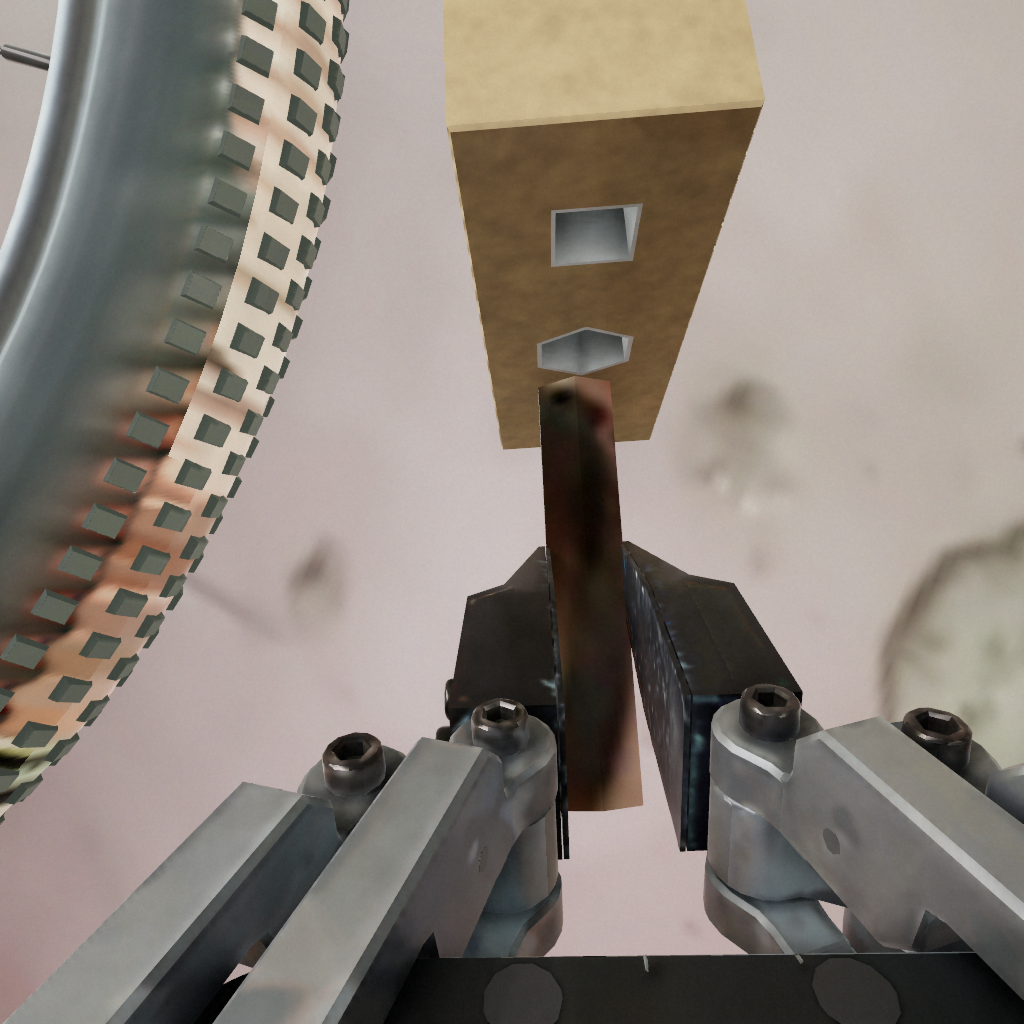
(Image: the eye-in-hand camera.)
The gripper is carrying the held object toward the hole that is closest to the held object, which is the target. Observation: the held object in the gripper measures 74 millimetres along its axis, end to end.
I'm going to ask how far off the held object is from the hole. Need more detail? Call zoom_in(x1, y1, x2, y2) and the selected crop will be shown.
zoom_in(420, 280, 810, 670)
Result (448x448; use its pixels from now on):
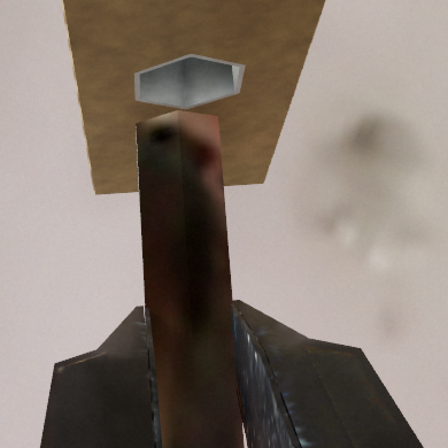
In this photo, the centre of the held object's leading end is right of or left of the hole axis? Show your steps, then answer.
Leading end at x=176, y=128, hole at x=188, y=83
Gap along the axis ≈ 8.0 mm
Pushed straight in, it lands at x=172, y=85
Its miss has a component of 16.2 px left
Scale that way ≈ 5.94 px/mm
Offset = 16.2 / 5.94 = 2.7 mm
Answer: left
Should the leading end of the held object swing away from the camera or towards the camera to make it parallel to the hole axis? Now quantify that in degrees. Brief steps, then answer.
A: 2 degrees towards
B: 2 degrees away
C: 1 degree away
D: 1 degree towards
If it were straight, the held object would be seen about 64° from end-on
It's seen about 66° from end-on
Its tail end leans 66 - 64 = 2° away from the camera, so its leading end points towards the camera
Answer: B
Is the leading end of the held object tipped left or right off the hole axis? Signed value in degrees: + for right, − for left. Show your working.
Leading end at x=176, y=128
30 mm back along its center line: x=193, y=304
If it were straight, that would be at x=190, y=302
The difference has a component of 3.0 px right
At about 6.42 px/mm, that's 3.0 / 6.42 = 0.5 mm
Its tail end leans asin(0.5 / 30) = 1° that way, so its leading end points left
Answer: -1
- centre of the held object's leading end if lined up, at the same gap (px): x=192, y=126
